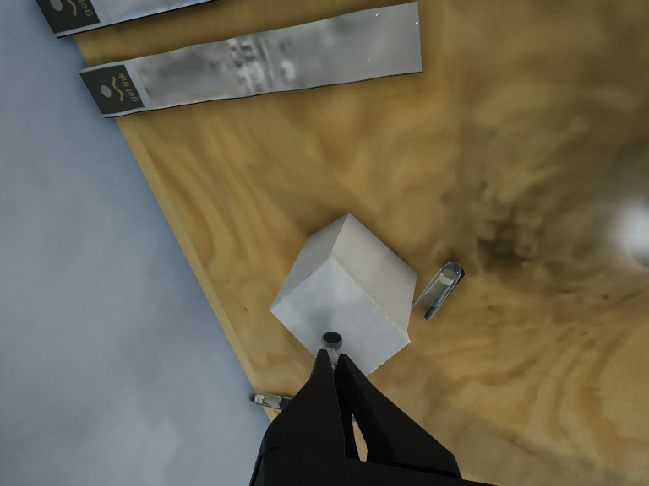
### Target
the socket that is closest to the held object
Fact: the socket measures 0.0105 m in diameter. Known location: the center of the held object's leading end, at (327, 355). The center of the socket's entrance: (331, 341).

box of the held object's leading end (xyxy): [318, 346, 336, 364]
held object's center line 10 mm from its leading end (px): (330, 364)
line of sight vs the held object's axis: 22.4°
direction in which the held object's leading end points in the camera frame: [-0.14, -0.08, 0.99]
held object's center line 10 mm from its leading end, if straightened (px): (326, 366)
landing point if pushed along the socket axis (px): (328, 350)

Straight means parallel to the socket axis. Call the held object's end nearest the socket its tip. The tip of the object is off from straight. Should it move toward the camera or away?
toward

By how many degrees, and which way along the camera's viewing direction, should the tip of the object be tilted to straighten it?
8.2° toward the camera

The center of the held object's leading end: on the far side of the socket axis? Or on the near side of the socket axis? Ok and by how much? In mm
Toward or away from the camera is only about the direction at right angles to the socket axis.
4.8 mm to the far side

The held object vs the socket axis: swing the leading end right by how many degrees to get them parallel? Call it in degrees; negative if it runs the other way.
10.8
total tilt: 13.5°
